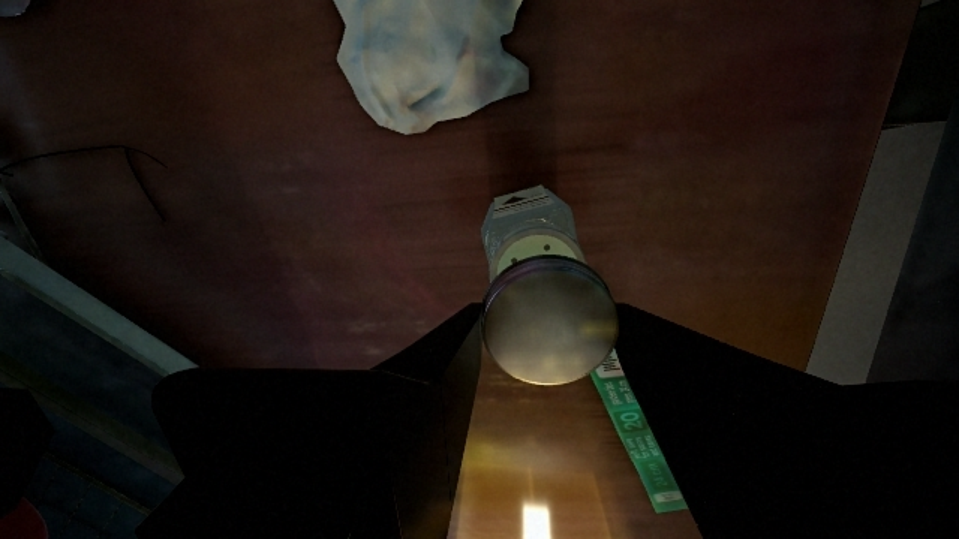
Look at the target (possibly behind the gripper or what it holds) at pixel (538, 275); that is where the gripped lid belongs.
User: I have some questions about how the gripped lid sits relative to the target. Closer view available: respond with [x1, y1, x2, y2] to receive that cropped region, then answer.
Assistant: [430, 180, 700, 450]
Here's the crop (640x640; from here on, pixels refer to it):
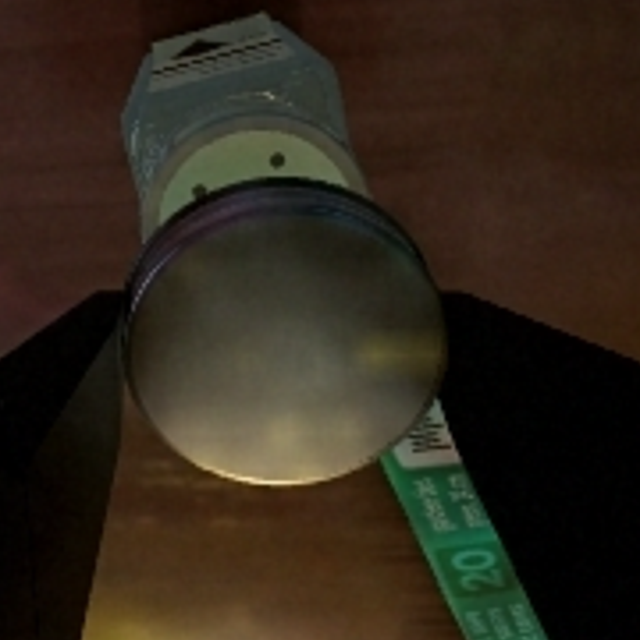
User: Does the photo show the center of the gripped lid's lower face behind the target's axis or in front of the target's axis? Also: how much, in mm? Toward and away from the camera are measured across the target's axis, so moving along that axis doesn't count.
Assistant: 6.9 mm behind
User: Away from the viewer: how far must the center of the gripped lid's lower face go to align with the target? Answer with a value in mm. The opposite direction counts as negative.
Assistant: -6.9
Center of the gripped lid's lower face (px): (273, 320)
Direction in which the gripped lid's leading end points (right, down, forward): [0.08, -0.35, 0.93]
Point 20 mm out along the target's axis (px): (269, 275)
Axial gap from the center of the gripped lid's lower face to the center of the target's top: 20.7 mm
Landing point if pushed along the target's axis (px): (259, 262)
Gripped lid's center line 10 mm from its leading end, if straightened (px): (282, 356)
